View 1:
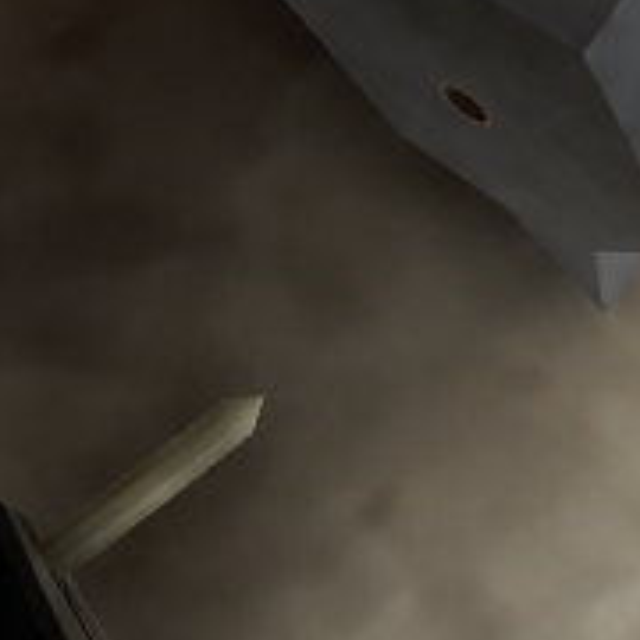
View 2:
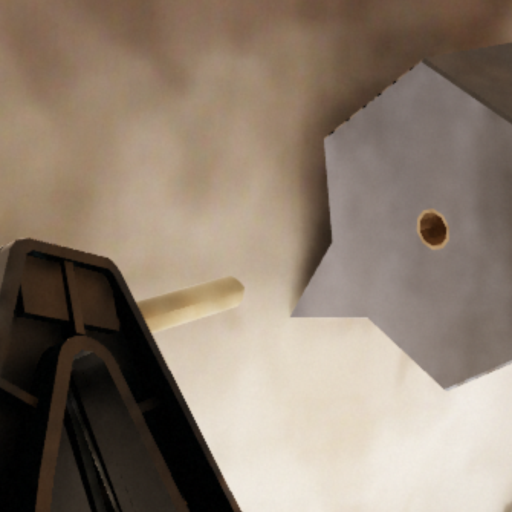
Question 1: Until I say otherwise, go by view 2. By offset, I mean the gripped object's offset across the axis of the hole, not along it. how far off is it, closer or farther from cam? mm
farther, 4.1 mm
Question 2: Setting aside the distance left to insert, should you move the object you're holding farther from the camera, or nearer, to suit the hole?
Nearer
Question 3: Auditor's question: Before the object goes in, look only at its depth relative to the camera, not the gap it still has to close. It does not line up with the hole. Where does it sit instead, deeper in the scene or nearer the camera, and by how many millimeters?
Deeper in the scene, 4.1 mm
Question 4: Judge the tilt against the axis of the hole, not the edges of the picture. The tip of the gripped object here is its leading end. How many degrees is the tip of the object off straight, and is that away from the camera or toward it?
15°, away from the camera
